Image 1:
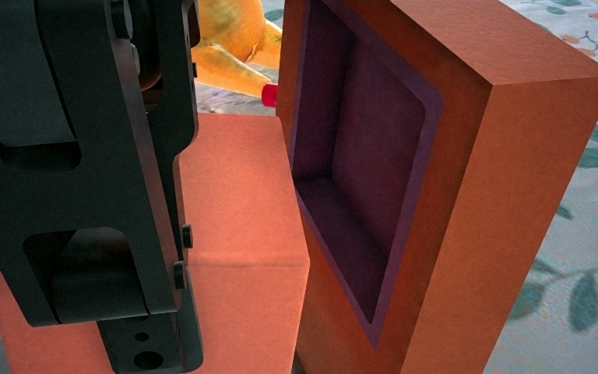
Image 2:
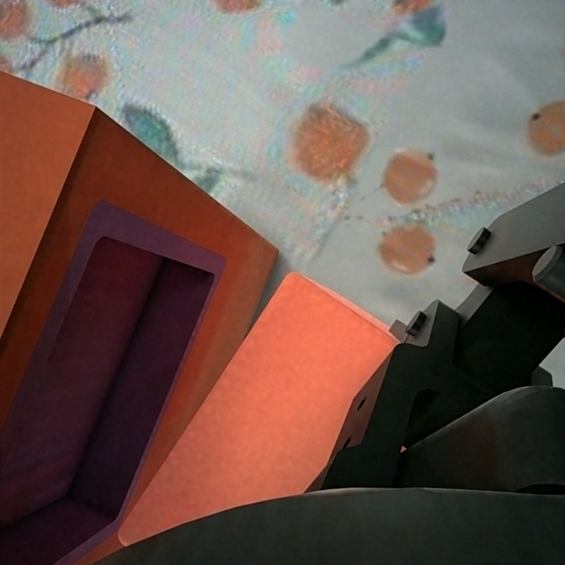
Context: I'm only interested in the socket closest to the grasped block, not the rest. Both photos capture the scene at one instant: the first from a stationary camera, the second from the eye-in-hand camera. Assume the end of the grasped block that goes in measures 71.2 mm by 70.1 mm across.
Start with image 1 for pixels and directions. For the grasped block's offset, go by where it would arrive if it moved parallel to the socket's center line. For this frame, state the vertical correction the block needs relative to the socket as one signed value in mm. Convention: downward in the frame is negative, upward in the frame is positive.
+32 mm
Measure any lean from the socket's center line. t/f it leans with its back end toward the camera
false
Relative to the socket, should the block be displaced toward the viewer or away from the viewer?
Toward the viewer
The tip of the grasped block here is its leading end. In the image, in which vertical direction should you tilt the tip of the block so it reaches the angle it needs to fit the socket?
Up
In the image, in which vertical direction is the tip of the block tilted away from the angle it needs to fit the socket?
Down
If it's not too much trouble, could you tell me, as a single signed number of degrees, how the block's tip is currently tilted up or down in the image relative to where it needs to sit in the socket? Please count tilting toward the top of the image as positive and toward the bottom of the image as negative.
-8.8°
